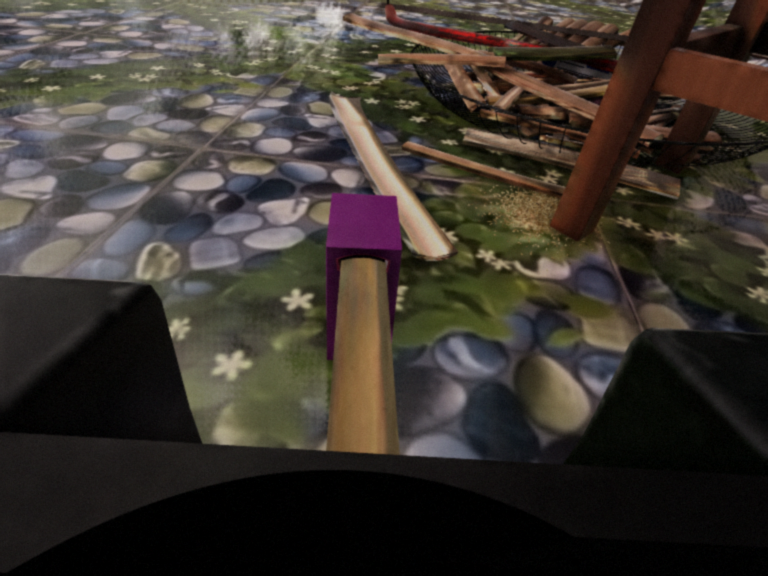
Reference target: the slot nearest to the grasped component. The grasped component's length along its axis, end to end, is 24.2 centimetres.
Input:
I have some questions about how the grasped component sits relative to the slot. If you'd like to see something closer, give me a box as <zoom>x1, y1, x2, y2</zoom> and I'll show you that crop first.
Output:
<zoom>260, 220, 470, 430</zoom>
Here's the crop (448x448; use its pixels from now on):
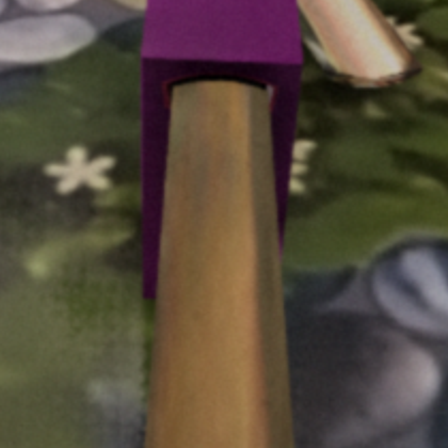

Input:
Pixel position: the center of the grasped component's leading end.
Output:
(220, 93)

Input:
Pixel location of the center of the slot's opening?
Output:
(219, 91)

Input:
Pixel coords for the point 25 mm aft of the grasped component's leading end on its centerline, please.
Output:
(220, 154)

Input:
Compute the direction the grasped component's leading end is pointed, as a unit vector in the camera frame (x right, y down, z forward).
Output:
[-0.03, -0.56, 0.83]

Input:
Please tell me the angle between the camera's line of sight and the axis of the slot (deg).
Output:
36

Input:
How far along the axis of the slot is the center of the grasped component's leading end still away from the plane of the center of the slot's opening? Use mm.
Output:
4.6 mm

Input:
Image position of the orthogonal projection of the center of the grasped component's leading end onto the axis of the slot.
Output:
(219, 102)

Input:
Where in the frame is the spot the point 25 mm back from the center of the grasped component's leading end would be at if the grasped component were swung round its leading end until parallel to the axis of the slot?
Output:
(220, 162)

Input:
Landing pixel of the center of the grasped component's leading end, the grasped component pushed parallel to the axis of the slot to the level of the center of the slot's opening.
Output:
(220, 81)

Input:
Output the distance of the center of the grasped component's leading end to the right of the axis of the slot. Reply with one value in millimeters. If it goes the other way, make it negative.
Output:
0.2

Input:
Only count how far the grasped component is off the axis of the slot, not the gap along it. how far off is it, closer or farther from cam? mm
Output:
closer, 2.8 mm

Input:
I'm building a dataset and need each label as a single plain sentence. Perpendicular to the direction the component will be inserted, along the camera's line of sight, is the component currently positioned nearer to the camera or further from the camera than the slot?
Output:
It is positioned nearer to the camera.

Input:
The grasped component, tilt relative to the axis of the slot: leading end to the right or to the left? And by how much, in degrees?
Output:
0°

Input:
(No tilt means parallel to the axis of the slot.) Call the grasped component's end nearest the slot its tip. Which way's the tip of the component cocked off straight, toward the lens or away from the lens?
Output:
Away

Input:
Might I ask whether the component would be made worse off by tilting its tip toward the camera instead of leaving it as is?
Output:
No

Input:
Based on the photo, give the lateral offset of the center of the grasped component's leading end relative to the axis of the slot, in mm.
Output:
2.8
